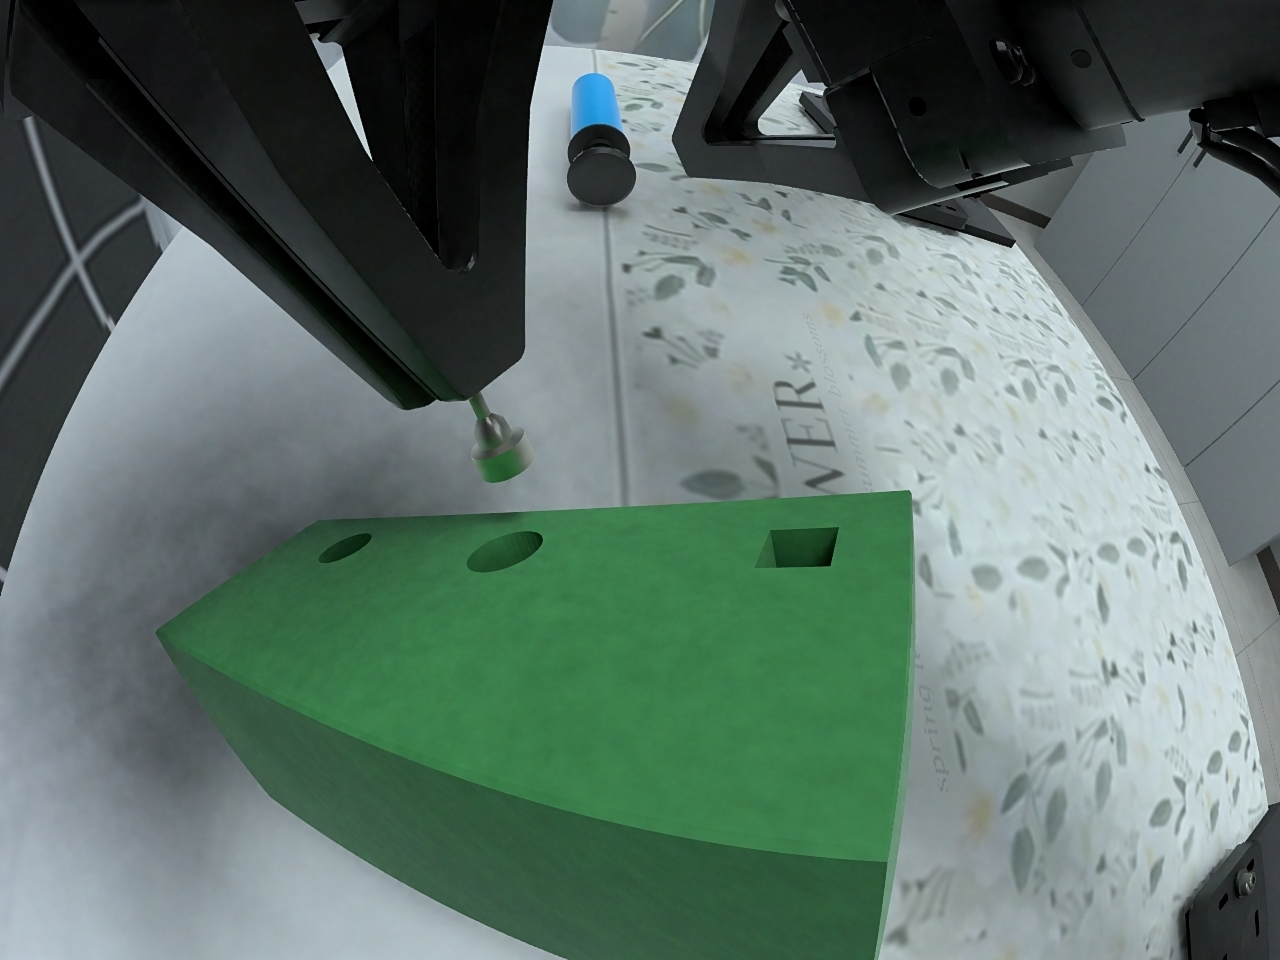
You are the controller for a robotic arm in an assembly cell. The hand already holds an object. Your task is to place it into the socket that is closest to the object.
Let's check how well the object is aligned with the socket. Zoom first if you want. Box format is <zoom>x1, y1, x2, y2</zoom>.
<zoom>360, 270, 680, 590</zoom>
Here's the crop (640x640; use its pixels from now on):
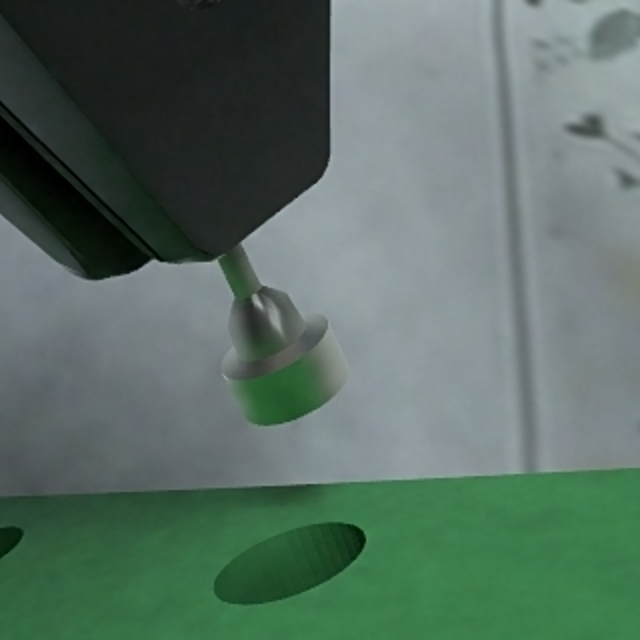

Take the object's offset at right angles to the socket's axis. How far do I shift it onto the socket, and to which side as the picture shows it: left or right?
5 mm to the left

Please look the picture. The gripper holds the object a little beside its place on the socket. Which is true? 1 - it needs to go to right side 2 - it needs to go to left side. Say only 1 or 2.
2

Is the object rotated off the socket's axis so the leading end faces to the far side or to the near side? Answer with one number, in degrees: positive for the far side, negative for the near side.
+11

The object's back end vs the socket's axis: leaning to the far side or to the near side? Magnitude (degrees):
Near side, 11°

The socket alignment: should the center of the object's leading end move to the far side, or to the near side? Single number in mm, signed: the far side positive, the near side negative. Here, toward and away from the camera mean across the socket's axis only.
-8

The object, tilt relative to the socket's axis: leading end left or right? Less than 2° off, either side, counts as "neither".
Right

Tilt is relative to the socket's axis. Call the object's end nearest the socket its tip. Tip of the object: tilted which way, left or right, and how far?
7° to the right

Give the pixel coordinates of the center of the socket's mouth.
(288, 561)

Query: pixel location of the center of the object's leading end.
(296, 390)

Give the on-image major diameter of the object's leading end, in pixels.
115 px

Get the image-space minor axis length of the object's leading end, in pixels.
51 px

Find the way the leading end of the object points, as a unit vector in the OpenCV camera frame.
[0.29, 0.79, 0.54]

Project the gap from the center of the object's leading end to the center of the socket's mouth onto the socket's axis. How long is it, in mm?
9 mm

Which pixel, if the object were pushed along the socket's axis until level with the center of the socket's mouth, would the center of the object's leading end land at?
(334, 499)
